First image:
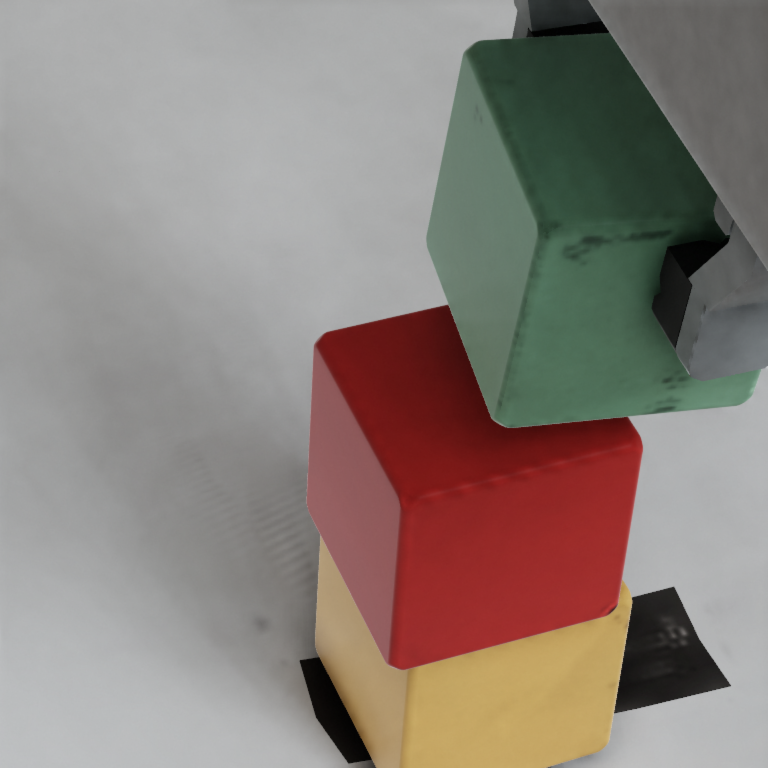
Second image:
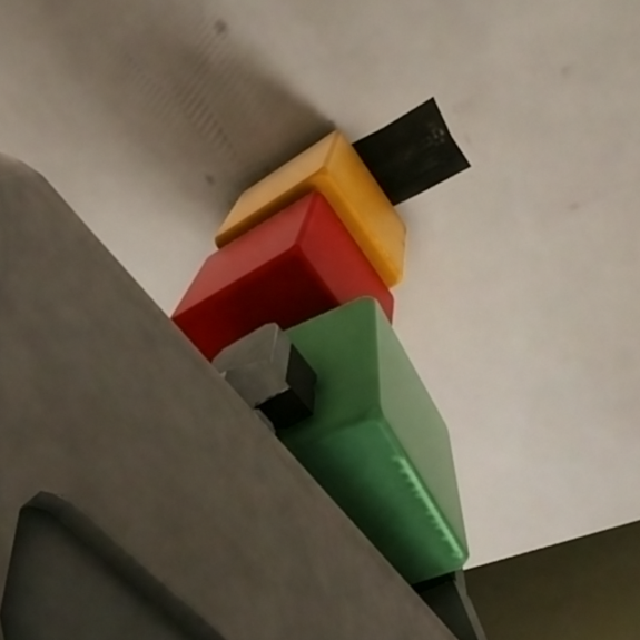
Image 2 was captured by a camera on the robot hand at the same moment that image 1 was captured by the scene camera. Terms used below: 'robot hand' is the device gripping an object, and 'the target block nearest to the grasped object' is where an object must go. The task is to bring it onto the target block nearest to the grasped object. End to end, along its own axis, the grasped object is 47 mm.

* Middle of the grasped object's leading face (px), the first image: [584, 324]
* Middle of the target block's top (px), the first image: [476, 385]
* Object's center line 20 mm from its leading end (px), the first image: [605, 241]
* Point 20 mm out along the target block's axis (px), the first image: [485, 303]
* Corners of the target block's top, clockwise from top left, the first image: [310, 331], [543, 278], [648, 441], [404, 502]
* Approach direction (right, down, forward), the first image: [-0.05, 0.73, 0.68]
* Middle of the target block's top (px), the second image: [276, 350]
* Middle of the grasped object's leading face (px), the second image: [330, 396]
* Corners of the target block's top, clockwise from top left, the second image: [162, 325], [295, 245], [390, 374], [259, 439]
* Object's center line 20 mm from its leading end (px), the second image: [328, 446]
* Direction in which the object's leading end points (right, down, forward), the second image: [0.02, -0.53, 0.85]
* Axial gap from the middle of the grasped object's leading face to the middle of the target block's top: 20.1 mm
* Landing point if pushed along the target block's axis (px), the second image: [338, 355]
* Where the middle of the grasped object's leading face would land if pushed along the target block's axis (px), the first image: [572, 406]

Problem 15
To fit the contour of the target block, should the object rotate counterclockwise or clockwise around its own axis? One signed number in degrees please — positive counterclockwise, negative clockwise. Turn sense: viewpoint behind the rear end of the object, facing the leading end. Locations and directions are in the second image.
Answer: 7

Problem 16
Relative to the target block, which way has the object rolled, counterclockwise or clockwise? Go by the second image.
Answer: Clockwise

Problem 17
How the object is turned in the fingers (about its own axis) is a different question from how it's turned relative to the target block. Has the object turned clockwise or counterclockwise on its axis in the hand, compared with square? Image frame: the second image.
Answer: Clockwise

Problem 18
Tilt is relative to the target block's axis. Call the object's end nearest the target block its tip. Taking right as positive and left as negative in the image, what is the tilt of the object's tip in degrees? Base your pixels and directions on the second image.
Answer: -5°

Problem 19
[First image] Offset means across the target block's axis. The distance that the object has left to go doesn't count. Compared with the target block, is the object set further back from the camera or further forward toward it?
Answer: Further forward

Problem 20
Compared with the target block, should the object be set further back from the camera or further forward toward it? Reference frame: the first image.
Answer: Further back
